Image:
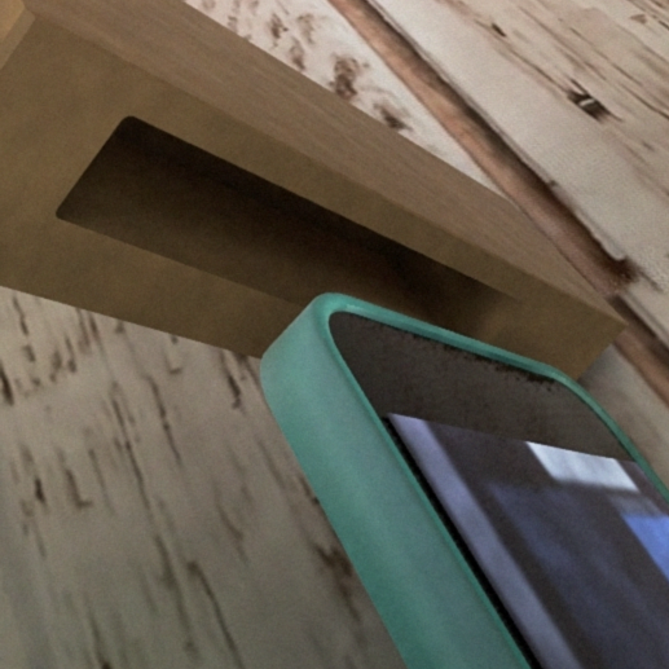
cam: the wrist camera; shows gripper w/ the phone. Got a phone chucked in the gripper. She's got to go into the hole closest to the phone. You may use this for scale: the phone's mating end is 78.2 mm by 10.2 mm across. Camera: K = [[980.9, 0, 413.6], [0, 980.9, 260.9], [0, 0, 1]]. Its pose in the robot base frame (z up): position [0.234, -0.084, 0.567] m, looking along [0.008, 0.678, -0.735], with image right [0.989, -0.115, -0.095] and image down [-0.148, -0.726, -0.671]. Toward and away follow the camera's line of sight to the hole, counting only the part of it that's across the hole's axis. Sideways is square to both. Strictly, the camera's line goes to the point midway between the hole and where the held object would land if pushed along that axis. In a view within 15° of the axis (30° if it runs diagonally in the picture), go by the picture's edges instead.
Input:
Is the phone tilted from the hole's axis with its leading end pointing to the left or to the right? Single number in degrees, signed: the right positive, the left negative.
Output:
3
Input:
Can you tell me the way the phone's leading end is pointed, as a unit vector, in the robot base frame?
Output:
[-0.37, 0.92, 0.09]
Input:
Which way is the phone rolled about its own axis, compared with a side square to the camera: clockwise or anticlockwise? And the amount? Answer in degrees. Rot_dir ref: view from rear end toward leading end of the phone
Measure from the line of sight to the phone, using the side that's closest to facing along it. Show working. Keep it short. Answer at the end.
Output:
Across its leading end, its midline runs from (414, 378) to (461, 332)
Square to the camera, that would run from (409, 375) to (466, 335)
So it's rolled about 21° anticlockwise
Final answer: 21° anticlockwise
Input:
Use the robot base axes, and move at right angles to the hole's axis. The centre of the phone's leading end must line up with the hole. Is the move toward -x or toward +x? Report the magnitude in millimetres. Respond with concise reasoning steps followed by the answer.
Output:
Move to the right ≈ -4.0 mm, along [0.88, 0.38, 0.29]
Move away from the viewer ≈ -15.9 mm, along [0.26, 0.11, -0.96]
x: -4.0 × 0.88 + -15.9 × 0.26 = -7.7 mm
Final answer: 7.7 mm -x
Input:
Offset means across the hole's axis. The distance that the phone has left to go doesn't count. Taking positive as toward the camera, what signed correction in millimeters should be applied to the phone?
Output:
+15.9 mm
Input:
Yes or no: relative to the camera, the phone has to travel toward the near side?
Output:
Yes
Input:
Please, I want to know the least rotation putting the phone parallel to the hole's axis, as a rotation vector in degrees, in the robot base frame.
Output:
[-5, -2, 1]
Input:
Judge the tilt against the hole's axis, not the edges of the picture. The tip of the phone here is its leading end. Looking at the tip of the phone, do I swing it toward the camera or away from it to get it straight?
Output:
Away
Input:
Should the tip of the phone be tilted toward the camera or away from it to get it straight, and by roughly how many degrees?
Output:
Away from the camera, 5°
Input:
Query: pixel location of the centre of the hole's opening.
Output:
(338, 269)
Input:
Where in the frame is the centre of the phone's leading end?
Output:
(437, 355)
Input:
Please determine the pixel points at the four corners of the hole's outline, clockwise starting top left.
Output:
(126, 113), (525, 303), (469, 365), (50, 217)
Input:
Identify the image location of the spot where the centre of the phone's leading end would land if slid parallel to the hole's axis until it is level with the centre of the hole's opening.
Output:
(401, 307)
